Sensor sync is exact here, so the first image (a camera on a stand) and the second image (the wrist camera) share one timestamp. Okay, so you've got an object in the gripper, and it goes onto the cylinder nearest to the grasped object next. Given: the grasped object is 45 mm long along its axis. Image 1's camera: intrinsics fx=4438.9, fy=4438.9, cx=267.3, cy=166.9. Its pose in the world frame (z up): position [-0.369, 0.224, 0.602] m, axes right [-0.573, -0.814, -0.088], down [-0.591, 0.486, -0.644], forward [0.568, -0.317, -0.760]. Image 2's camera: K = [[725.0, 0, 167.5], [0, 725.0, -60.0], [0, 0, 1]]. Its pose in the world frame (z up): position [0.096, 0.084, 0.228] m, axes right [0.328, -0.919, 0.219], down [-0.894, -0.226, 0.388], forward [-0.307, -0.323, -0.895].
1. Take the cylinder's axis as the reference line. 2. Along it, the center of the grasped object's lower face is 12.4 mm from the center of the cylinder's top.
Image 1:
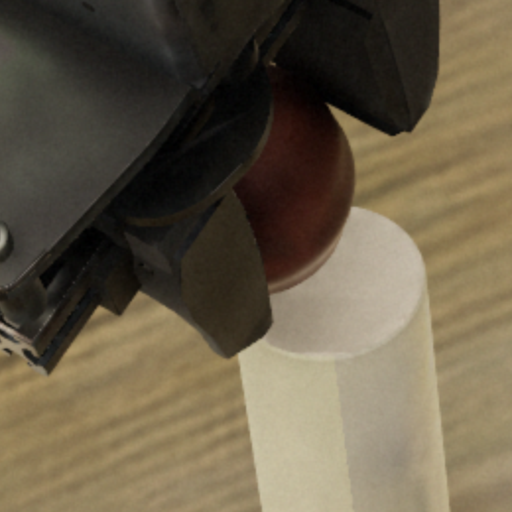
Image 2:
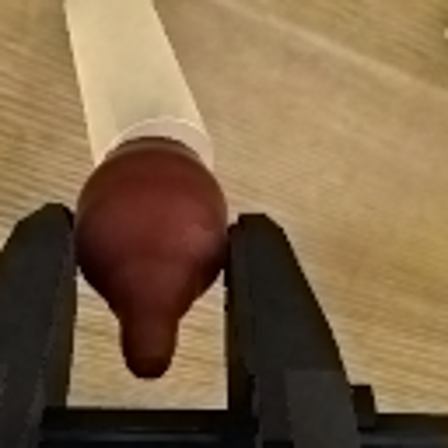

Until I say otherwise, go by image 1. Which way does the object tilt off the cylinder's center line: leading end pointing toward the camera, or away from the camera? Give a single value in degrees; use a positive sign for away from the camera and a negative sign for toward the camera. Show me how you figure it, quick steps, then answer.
Leading end at [261, 220]
10 mm back along its center line: [246, 187]
If it were straight, that would be at [255, 176]
The difference has a component of 8.4 px toward the camera
At about 5.26 px/mm, that's 8.4 / 5.26 = 1.6 mm
Its tail end leans asin(1.6 / 10) = 9° that way, so its leading end points away from the camera
=> 9
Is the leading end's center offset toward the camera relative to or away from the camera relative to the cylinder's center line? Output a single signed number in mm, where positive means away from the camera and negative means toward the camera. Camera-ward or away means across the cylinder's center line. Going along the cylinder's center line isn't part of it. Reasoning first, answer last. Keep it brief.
Image 1: leading end at [261, 220], cylinder at [326, 277]
Image 2: leading end at [152, 181], cylinder at [157, 169]
Let g be the gap along the axis, d the offset away from image 1's camera, and s the offset to the right in image 1
s ≈ -8.4 mm
In image 1 it looks 9.5 mm out along the axis: 0.63 g + 0.78 d + 0.01 s = 9.5
In image 2 it looks 2.0 mm out along the axis: 0.67 g - 0.34 d + 0.65 s = 2.0
Solving: g = 12.3 mm, d = 2.3 mm
=> 2.3
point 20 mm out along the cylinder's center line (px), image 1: [316, 191]
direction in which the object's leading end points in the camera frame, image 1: [0.22, 0.49, 0.84]
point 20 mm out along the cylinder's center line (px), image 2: [176, 230]
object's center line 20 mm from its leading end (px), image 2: [150, 251]
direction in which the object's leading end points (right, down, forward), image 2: [0.00, -0.39, 0.92]
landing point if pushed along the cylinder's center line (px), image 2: [142, 146]
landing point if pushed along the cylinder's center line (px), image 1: [269, 273]
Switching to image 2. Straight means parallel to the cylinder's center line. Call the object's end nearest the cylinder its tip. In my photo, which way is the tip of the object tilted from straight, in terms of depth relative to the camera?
Away from the camera
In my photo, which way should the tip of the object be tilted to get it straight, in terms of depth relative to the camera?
Toward the camera
